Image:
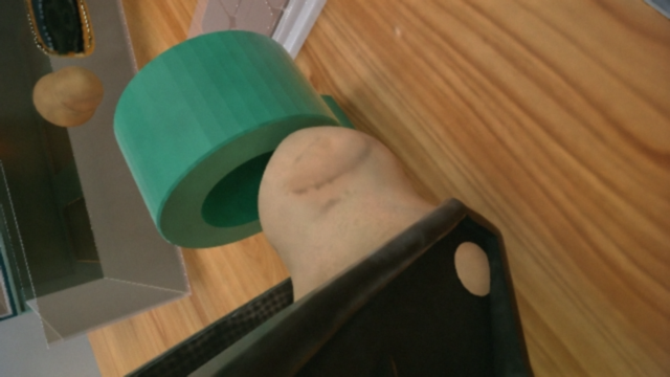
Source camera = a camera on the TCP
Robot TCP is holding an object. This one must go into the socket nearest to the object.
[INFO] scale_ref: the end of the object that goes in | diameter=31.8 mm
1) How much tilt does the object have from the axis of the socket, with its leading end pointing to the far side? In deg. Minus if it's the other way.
-1
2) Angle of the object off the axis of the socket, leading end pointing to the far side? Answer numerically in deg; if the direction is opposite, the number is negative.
-1
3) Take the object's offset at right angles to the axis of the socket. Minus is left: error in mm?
13.2 mm
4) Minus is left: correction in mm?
-13.2 mm
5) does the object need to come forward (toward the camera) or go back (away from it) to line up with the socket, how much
back, 16.8 mm
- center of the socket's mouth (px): (261,189)
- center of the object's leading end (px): (293,137)
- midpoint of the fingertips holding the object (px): (369,221)
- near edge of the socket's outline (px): (240,164)
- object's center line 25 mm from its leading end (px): (350,228)
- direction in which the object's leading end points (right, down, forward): [-0.51, -0.79, 0.35]
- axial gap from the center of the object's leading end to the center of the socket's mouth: 0.0014 m
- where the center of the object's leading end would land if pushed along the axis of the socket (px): (290,133)
